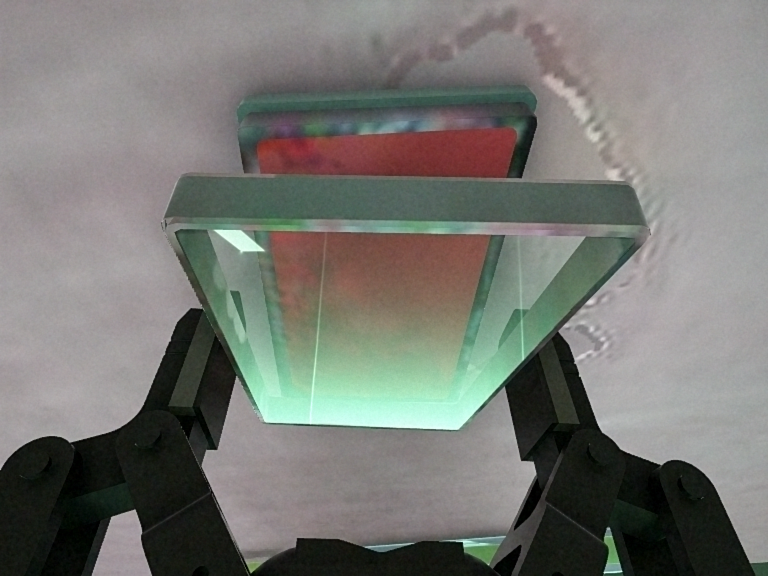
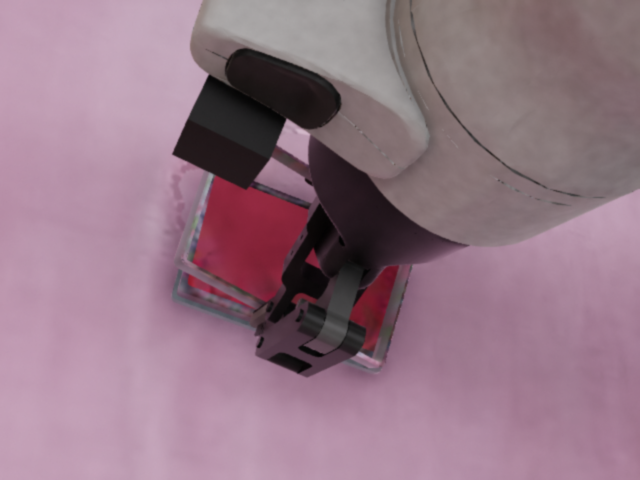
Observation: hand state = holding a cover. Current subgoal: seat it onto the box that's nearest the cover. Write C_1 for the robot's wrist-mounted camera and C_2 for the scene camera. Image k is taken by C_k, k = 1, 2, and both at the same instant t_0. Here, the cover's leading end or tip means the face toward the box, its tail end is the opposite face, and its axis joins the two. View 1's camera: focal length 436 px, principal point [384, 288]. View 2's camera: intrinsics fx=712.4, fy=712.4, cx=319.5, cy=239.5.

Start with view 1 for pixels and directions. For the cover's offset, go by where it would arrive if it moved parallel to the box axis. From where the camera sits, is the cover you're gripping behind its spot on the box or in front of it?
In front
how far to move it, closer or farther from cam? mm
farther, 6.5 mm
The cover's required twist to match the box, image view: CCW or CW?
CCW
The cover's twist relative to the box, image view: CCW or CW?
CW
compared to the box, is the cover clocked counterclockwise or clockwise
clockwise
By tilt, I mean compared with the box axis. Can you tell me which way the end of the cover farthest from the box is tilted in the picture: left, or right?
Left
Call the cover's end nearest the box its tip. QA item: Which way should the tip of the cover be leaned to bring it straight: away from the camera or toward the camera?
The tip should be leaned 16° away from the camera.
